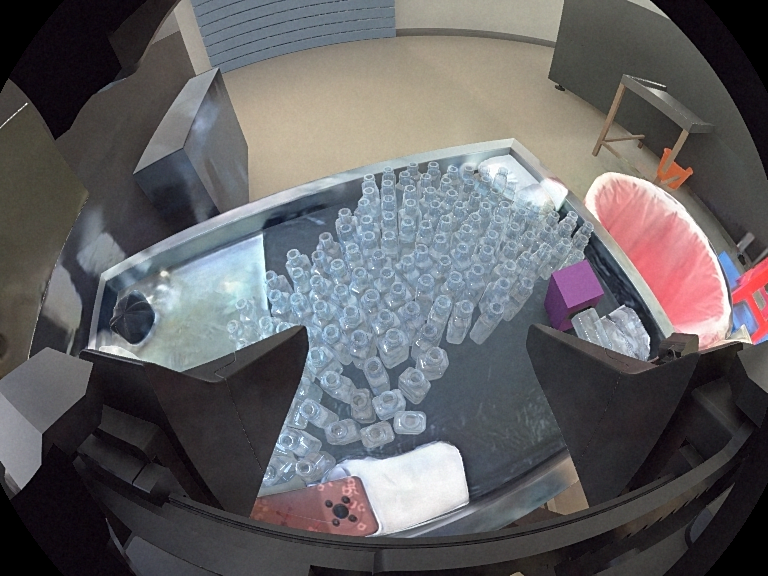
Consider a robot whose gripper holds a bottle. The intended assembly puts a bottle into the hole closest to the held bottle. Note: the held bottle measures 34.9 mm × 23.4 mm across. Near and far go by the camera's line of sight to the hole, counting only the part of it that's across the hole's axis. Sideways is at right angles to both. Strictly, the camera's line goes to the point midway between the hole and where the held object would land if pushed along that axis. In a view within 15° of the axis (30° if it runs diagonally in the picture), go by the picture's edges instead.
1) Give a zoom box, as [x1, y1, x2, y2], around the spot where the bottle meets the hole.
[530, 270, 630, 370]
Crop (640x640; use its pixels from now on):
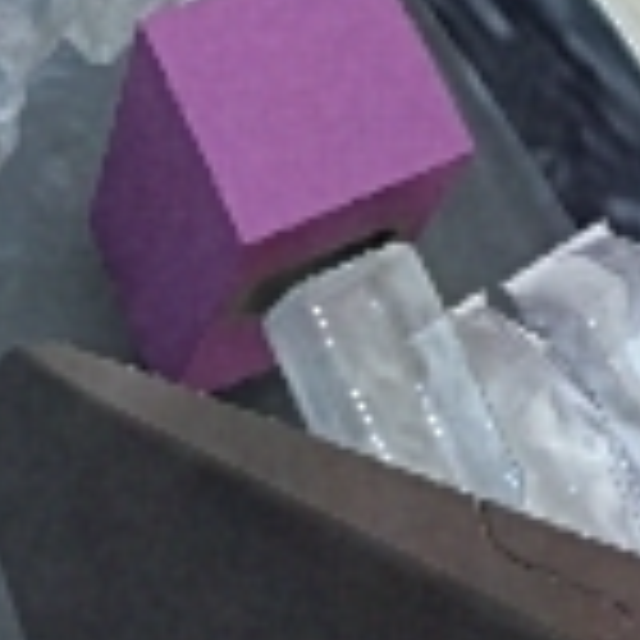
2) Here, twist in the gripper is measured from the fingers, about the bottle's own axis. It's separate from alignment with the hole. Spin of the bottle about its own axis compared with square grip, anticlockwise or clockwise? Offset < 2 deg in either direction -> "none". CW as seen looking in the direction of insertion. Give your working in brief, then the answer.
Across its leading end, its midline runs from (272, 305) to (392, 253)
Square in the fingers, that would run from (281, 297) to (383, 262)
So it's rolled about 14° anticlockwise
Answer: Anticlockwise
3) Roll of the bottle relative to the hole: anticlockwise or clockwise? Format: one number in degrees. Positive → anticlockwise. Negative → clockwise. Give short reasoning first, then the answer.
Across its leading end, its midline runs from (272, 305) to (392, 253)
Matched to the hole, that would run from (267, 312) to (398, 247)
So it's rolled about 13° clockwise
Answer: -13
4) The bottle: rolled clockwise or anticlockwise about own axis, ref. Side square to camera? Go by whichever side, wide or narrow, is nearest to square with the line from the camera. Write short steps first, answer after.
Across its leading end, its midline runs from (272, 305) to (392, 253)
Square to the camera, that would run from (265, 319) to (401, 239)
So it's rolled about 34° clockwise
Answer: Clockwise
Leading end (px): (334, 279)
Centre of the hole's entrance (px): (318, 272)
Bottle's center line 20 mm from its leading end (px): (375, 364)
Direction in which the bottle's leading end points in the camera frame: [-0.23, -0.84, 0.50]
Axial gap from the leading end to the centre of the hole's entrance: 3.1 mm
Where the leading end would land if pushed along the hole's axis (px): (328, 266)
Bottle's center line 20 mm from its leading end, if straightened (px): (371, 366)
